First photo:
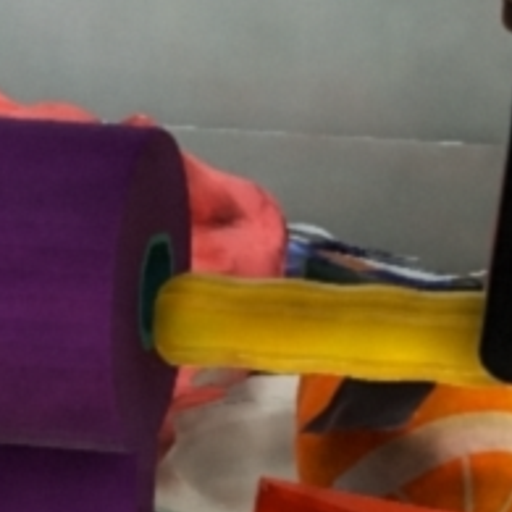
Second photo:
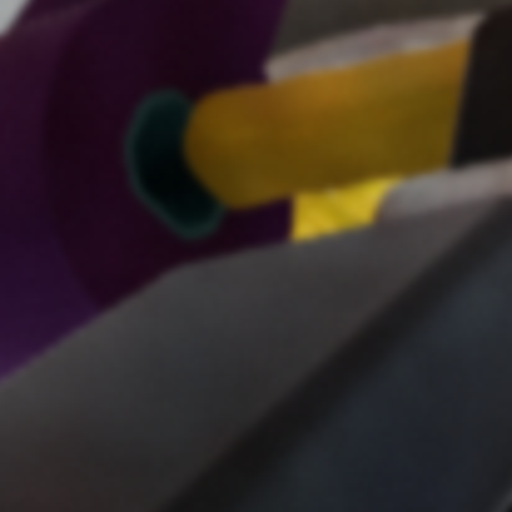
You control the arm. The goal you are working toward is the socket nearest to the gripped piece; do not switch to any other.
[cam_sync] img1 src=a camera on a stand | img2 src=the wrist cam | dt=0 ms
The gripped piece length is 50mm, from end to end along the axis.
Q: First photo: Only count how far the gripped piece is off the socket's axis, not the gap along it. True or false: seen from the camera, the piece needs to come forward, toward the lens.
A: False

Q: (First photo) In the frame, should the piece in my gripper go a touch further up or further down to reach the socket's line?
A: up

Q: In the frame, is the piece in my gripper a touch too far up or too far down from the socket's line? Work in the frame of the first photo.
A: down

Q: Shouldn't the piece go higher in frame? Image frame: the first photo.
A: Yes

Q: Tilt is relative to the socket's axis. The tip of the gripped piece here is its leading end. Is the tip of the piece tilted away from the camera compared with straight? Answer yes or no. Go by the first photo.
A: yes

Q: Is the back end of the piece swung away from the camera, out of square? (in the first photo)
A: No
